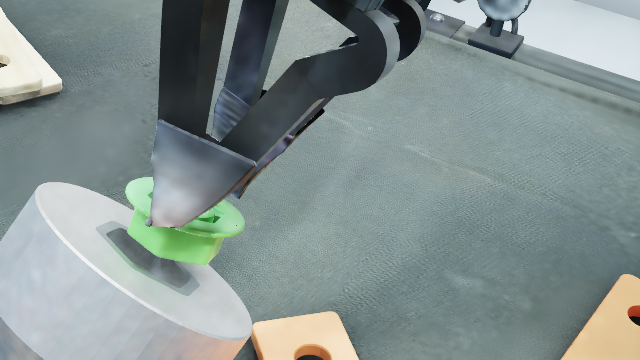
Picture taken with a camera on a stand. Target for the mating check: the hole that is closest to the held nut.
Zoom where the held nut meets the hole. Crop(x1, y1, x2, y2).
crop(60, 150, 270, 360)
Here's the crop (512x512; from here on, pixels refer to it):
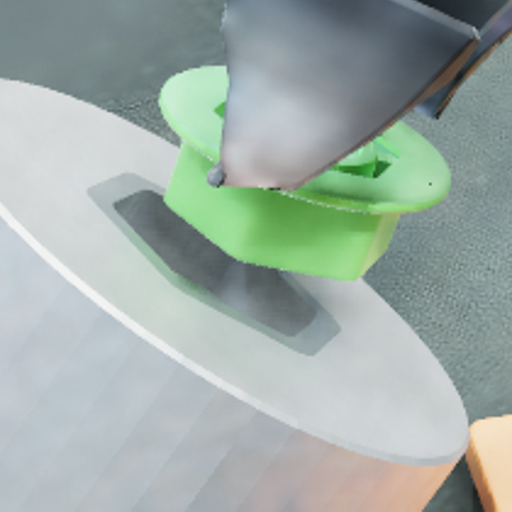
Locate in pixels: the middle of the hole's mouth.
(217, 261)
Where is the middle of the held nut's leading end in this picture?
(276, 226)
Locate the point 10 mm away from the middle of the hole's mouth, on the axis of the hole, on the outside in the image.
(267, 191)
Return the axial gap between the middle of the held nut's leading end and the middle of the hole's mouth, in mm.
5.9 mm
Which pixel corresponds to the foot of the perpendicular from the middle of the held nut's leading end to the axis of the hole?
(246, 220)
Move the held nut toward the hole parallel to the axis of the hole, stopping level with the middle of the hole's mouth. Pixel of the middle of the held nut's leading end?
(248, 266)
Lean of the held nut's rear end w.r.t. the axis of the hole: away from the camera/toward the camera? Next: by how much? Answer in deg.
Toward, 8°
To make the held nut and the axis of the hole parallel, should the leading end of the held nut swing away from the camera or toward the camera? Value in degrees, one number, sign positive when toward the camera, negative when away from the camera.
+8
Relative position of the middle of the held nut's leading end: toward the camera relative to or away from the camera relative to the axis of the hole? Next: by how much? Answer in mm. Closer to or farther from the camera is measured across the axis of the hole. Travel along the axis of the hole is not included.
Away, 5.6 mm
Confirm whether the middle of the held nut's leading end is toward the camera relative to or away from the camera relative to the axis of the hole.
Away
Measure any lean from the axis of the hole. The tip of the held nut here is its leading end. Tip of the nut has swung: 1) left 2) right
2
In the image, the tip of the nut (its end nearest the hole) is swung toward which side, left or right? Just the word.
right
